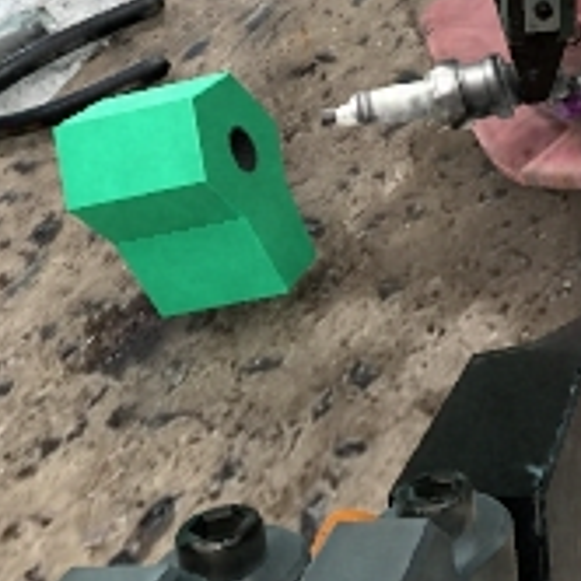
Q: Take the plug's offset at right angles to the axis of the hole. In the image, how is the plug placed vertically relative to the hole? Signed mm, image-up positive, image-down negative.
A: +3.9 mm

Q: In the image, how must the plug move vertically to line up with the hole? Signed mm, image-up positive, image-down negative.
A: -3.9 mm

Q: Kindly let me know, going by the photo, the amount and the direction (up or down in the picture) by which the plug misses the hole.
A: Up, 3.9 mm

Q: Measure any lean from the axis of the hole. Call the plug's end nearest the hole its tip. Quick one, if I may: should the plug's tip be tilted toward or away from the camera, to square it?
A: Away

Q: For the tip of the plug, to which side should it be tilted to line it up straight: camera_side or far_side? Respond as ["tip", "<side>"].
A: ["tip", "far_side"]

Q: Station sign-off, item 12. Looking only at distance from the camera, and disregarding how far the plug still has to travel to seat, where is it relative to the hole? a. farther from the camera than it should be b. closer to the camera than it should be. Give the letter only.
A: b
